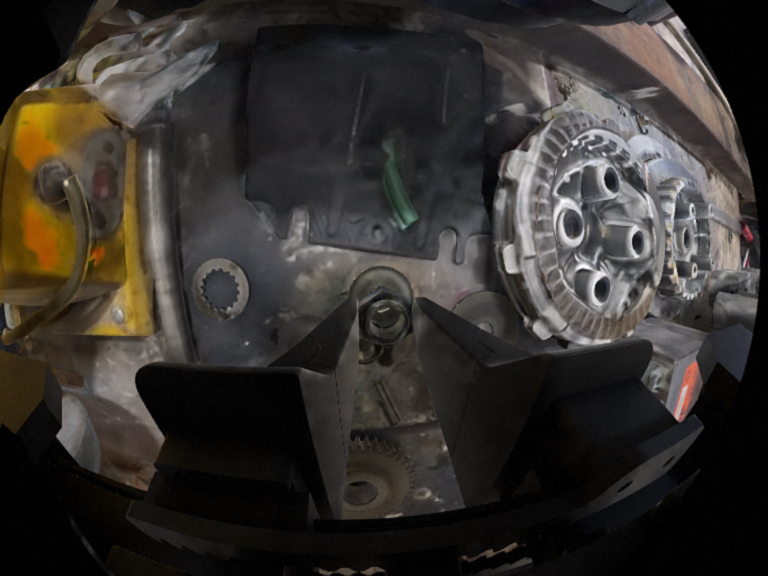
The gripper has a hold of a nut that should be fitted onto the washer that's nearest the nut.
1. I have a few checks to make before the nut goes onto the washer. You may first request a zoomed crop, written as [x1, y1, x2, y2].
[310, 230, 440, 360]
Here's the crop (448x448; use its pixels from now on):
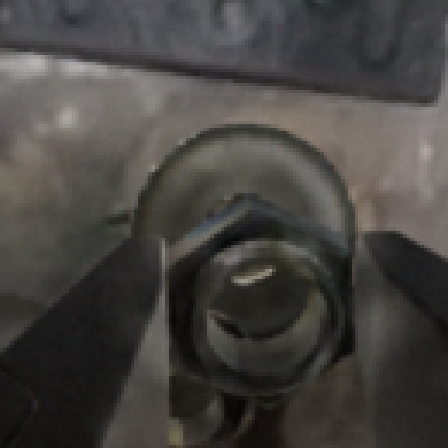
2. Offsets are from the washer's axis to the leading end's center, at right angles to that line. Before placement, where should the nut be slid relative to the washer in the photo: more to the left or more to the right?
It should be slid more to the right.
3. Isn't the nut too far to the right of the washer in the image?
No
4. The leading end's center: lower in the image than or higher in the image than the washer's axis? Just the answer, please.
lower
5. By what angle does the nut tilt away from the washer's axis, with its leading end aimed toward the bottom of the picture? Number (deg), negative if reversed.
-7
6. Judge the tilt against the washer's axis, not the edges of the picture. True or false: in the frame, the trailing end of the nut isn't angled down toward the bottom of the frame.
False
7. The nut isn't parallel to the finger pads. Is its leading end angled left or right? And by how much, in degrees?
0°
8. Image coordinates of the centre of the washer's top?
(245, 238)
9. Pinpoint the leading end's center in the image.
(256, 291)
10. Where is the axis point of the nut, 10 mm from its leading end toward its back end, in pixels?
(264, 324)
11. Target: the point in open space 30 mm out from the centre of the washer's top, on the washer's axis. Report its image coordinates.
(295, 291)
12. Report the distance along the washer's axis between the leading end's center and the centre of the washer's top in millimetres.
Hard to tell when looking along the axis: roughly 13 to 28 mm. A look from the side would help.
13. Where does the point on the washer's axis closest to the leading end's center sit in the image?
(268, 263)
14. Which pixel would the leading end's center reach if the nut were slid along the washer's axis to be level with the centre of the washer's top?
(235, 263)
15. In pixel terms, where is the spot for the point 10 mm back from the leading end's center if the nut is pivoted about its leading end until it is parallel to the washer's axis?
(273, 312)
